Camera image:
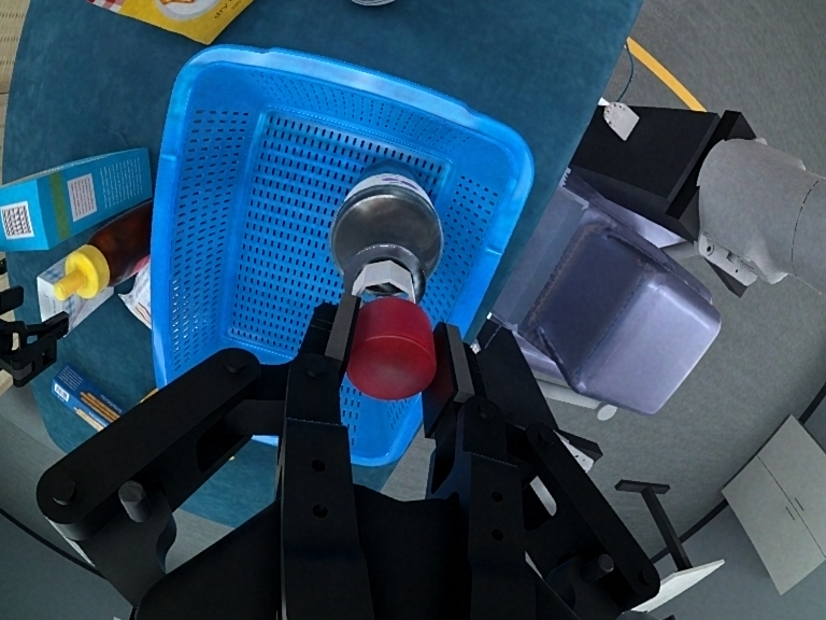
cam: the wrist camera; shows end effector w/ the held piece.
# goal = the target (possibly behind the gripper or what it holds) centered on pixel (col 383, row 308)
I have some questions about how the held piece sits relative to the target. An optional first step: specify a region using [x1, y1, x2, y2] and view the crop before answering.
[320, 250, 470, 400]
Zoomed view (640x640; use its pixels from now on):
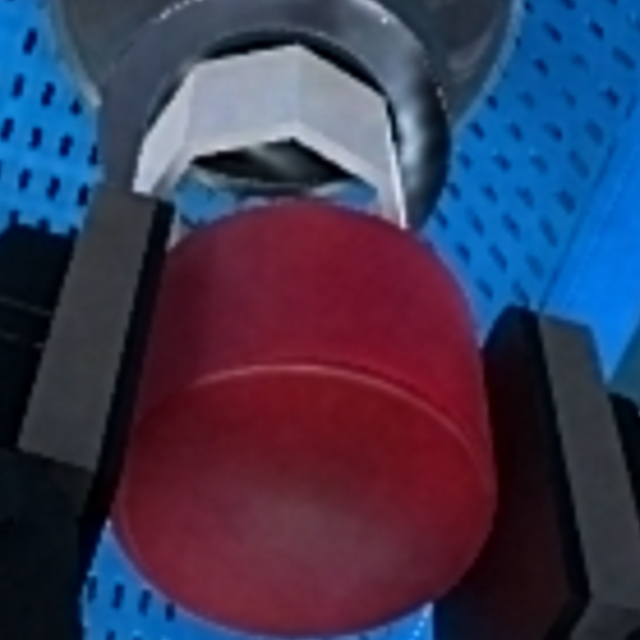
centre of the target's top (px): (269, 251)
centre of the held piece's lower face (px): (302, 350)
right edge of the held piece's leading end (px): (477, 354)
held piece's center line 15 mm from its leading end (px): (299, 465)
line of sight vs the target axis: 28 deg
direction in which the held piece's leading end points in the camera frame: [-0.04, -0.54, 0.84]
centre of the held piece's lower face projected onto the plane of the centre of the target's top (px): (302, 329)
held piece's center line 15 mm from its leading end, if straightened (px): (302, 454)

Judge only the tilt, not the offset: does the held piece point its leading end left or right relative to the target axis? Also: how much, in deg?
1 deg right

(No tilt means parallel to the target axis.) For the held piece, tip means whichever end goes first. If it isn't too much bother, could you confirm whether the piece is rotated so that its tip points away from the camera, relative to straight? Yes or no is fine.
No

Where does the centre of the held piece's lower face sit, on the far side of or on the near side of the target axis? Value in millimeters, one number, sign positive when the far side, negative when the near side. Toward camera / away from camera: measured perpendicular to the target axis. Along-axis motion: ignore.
8
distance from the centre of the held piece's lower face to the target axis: 8 mm
